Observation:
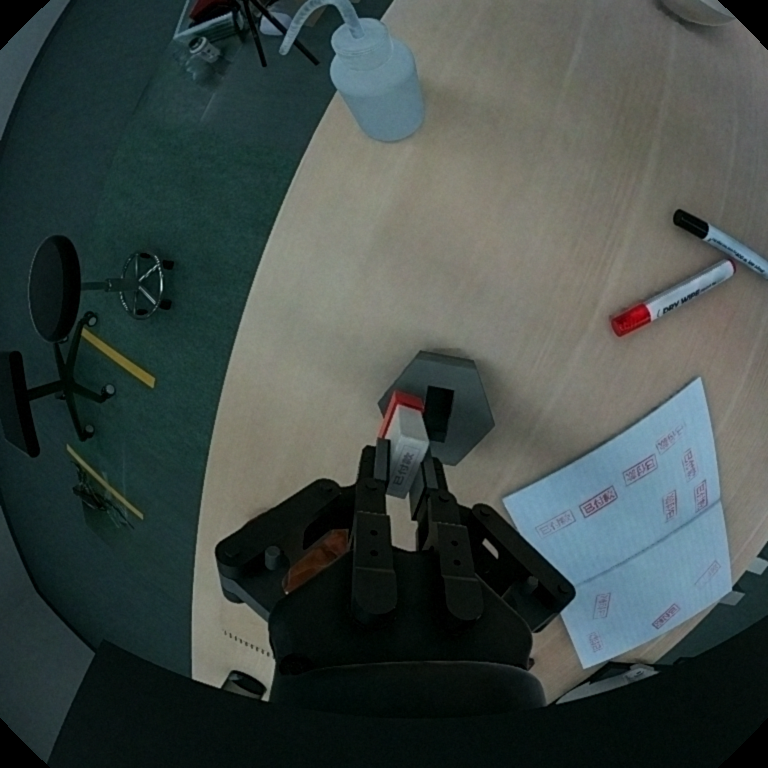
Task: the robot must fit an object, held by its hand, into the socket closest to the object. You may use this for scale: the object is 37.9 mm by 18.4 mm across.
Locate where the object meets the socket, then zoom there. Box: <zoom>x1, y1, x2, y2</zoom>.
<zoom>310, 330, 510, 530</zoom>
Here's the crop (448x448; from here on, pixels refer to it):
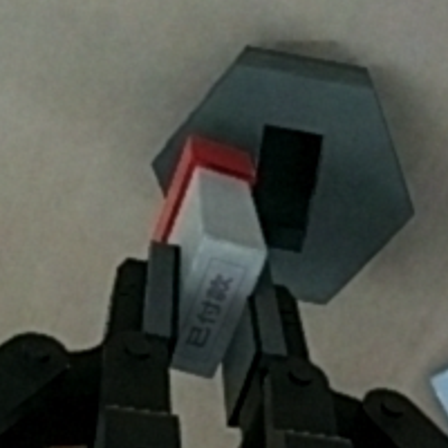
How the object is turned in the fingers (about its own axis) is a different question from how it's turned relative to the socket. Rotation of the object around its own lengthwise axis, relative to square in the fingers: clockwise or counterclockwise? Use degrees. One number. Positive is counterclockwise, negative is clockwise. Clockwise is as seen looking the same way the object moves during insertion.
-7
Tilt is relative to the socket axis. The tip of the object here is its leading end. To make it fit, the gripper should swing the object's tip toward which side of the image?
Right
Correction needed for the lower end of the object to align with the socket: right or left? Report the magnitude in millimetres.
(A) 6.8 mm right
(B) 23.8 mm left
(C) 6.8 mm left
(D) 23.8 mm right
D
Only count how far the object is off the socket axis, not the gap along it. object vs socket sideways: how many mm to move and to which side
23.8 mm, right
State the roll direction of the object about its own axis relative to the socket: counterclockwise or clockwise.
Clockwise
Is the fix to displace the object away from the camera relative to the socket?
No
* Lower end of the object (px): (197, 201)
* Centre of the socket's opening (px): (283, 190)
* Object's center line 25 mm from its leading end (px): (201, 235)
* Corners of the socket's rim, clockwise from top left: (263, 123), (327, 135), (302, 253), (241, 241)
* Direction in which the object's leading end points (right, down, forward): [0.00, -0.27, 0.96]
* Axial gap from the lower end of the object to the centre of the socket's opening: 12.9 mm
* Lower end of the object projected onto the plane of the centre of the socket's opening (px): (203, 188)
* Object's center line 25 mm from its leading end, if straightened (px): (183, 232)
